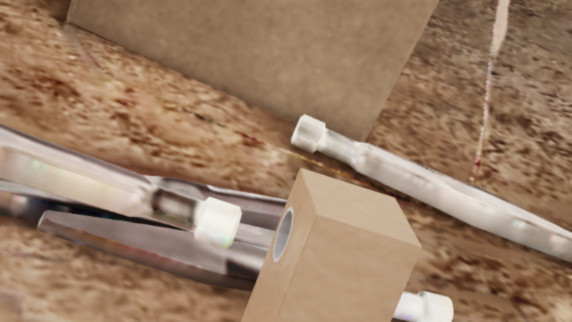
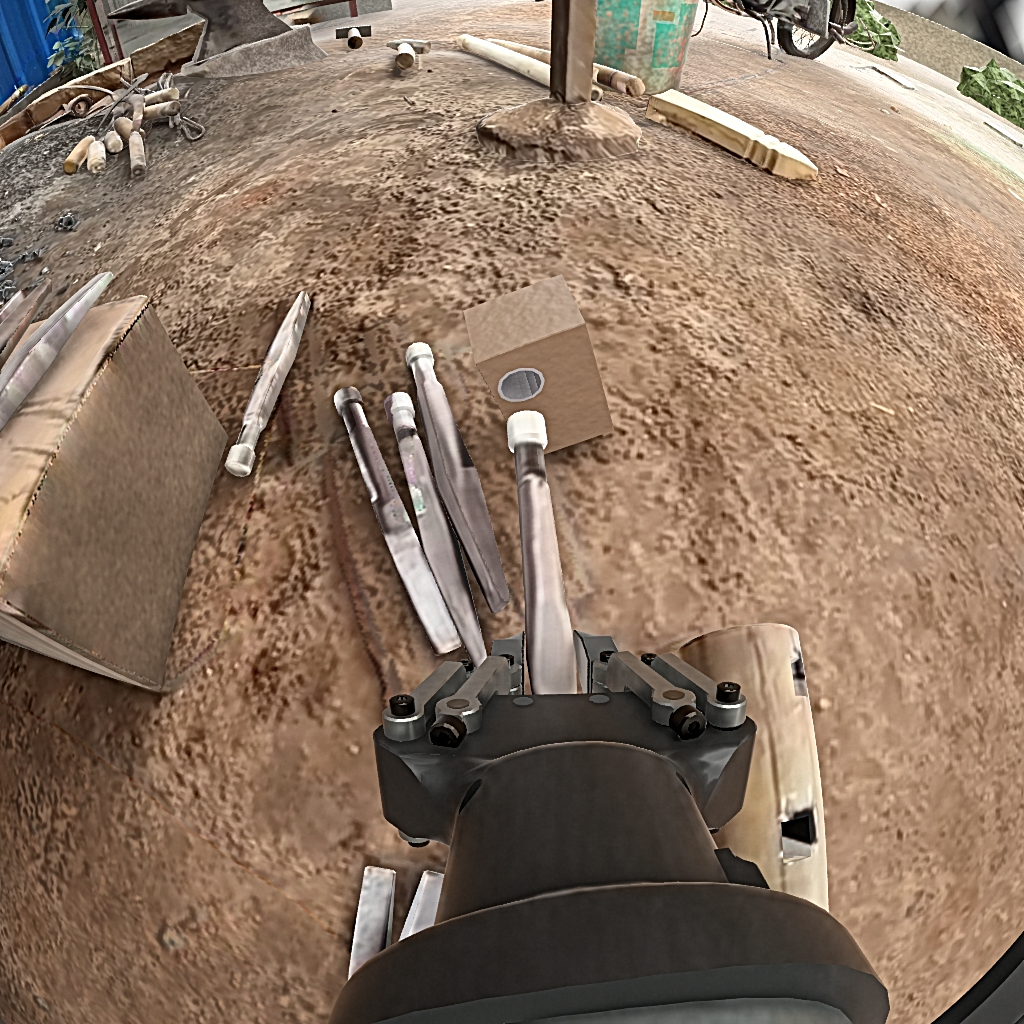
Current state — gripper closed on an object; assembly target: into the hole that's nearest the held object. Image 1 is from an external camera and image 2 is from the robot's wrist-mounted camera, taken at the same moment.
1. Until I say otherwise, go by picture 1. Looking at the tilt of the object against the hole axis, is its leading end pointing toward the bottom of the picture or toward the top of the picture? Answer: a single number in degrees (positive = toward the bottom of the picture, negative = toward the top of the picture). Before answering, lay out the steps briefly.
Leading end at [236, 229]
50 mm back along its center line: [129, 193]
If it were straight, that would be at [129, 196]
The difference has a component of 2.8 px toward the top of the picture
At about 2.27 px/mm, that's 2.8 / 2.27 = 1.2 mm
Its back end leans asin(1.2 / 50) = 1° that way, so its leading end points toward the bottom of the picture
So: 1

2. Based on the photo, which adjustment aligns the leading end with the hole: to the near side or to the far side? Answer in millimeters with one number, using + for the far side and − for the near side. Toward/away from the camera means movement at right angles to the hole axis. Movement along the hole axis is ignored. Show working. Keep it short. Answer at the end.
Picture 1: leading end at [236, 229], hole at [283, 234]
Picture 2: leading end at [525, 419], hole at [521, 385]
Let g be the gap along the axis, d the offset away from picture 1's camera, and s the offset downward in picture 1
s ≈ 4.0 mm
In picture 1 it looks 20.7 mm out along the axis: 0.98 g + 0.22 d = 20.7
In picture 2 it looks -3.0 mm across the axis (right is positive): -0.91 d + 0.42 s = -3.0
Solving: g = 20.0 mm, d = 5.1 mm
So: -5.1

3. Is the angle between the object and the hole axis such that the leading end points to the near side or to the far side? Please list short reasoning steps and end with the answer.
If it were straight, the object would be seen about 80° from end-on
It's seen about 87° from end-on
Its back end leans 87 - 80 = 7° to the far side, so its leading end points to the near side
So: near side

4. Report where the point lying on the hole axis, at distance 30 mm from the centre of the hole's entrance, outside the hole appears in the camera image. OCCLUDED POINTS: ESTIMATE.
[219, 215]

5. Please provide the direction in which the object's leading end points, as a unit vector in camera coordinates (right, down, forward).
[0.95, 0.32, 0.07]

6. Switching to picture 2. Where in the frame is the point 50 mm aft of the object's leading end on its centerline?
[533, 501]

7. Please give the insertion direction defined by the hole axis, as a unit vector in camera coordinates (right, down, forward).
[-0.19, -0.83, 0.52]

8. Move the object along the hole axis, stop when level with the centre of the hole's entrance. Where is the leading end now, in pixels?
[517, 393]

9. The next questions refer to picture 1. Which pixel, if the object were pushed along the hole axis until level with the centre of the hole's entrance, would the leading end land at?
[278, 242]

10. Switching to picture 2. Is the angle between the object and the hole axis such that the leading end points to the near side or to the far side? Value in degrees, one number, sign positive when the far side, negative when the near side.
-2
